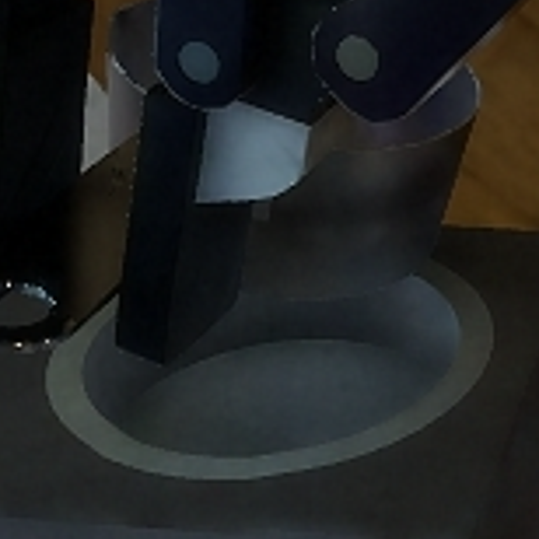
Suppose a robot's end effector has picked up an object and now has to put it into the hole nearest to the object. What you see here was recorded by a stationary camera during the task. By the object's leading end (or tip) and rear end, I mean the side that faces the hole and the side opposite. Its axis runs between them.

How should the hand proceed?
Tilt the object's rear end 13.8° left, pivoting on its leading end. Shift the object 3 mm left and 26 mm toward the camera. Then guide it straight in.
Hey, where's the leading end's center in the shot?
(275, 217)
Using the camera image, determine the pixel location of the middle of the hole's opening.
(273, 347)
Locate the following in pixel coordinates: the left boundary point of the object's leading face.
(107, 203)
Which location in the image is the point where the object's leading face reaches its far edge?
(265, 141)
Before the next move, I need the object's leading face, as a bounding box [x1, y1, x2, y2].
[108, 140, 435, 304]
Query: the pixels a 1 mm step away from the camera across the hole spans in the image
3.6
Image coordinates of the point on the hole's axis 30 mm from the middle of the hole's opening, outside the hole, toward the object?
(248, 171)
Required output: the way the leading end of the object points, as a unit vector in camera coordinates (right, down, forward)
[-0.24, 0.85, 0.47]
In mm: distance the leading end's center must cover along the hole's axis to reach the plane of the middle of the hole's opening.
8 mm
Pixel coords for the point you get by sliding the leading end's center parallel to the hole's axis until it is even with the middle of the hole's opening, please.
(281, 259)
